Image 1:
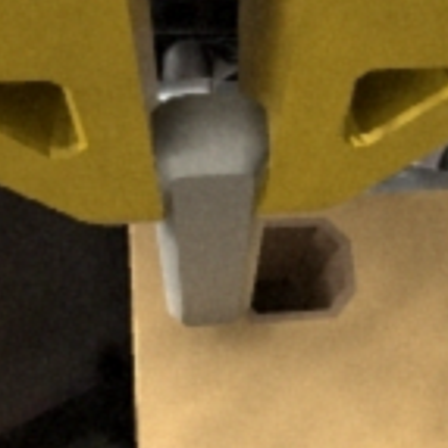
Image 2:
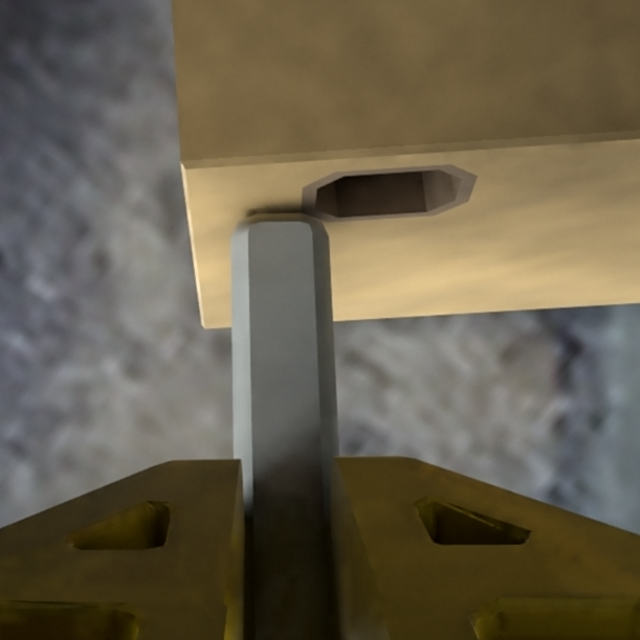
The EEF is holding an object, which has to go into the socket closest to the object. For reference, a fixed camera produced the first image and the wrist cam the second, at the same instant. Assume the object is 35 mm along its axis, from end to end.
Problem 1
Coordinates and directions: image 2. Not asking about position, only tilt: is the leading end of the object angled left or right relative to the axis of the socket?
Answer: Right
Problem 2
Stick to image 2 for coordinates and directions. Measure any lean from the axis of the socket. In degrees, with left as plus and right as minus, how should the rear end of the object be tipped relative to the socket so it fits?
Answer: -3°
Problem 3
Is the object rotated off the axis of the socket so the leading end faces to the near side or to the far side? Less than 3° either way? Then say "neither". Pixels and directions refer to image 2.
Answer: Far side
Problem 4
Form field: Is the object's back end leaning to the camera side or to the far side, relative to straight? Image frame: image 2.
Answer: The back end leans 4° to the camera side.
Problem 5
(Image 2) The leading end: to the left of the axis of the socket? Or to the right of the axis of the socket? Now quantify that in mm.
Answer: Left, 8 mm
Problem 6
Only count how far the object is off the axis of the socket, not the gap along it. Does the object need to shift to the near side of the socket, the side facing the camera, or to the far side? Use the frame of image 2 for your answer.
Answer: near
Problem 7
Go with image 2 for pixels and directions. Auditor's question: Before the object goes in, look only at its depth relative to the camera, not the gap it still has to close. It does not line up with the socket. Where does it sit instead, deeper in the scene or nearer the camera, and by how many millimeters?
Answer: Deeper in the scene, 2 mm
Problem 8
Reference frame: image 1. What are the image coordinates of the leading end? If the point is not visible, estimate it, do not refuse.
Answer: (208, 301)
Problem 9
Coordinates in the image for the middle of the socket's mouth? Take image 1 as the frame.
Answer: (289, 268)
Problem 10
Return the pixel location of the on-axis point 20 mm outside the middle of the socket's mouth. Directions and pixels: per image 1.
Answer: (329, 199)
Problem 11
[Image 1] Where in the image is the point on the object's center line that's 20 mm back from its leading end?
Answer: (209, 221)
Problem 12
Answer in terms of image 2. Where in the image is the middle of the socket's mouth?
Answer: (386, 194)
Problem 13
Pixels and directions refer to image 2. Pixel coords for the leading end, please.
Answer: (278, 220)
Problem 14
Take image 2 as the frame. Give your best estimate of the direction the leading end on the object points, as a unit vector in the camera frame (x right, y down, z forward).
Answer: [0.02, -0.88, 0.47]
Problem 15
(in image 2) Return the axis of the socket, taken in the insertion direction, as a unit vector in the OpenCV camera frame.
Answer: [-0.04, -0.91, 0.41]
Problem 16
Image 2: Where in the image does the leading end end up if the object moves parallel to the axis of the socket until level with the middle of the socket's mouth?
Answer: (278, 215)
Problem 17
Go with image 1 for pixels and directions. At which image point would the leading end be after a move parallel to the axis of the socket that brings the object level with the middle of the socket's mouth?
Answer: (208, 302)
